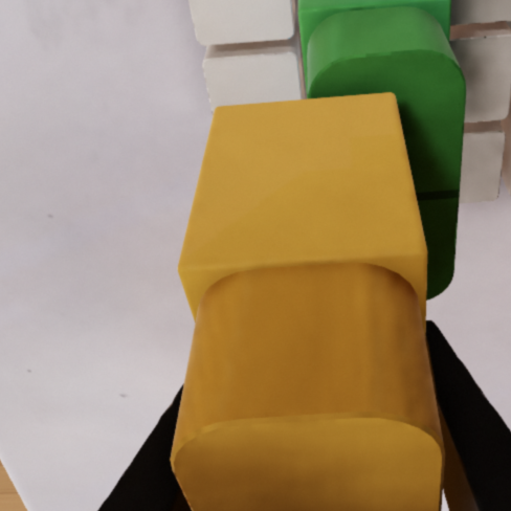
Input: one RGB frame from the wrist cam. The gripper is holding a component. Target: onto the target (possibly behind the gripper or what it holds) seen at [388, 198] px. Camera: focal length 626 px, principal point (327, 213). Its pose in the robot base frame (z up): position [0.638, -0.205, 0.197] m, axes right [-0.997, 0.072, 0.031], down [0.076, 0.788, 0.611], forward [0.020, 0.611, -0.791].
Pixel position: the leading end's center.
(321, 239)
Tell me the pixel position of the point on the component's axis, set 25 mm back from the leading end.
(322, 343)
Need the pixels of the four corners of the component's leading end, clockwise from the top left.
(213, 105), (395, 90), (399, 336), (268, 345)
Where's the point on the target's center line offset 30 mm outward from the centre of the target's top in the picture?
(409, 313)
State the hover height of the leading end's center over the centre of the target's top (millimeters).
5
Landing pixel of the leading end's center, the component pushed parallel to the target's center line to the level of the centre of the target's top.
(320, 224)
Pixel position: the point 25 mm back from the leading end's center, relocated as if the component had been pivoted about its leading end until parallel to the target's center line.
(324, 339)
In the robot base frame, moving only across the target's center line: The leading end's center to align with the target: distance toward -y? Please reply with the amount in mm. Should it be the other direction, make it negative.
5
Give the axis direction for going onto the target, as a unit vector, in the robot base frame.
[0.00, 0.00, -1.00]
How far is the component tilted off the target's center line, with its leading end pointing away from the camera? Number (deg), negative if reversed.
-2
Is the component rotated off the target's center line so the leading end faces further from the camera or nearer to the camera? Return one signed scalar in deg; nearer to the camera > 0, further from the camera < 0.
2
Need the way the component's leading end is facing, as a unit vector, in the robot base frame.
[-0.02, -0.04, -1.00]
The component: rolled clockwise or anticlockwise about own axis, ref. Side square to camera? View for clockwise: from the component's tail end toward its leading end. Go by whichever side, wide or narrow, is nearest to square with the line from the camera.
anticlockwise
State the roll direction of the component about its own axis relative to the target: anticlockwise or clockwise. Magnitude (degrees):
1° anticlockwise
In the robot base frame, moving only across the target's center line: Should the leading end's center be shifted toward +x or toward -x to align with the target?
-x
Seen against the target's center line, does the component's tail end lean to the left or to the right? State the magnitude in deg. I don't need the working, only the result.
1° left
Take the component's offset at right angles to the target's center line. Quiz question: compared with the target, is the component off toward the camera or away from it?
Away from it
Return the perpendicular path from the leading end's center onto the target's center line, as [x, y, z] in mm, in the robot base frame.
[-13.6, -4.9, 0.0]
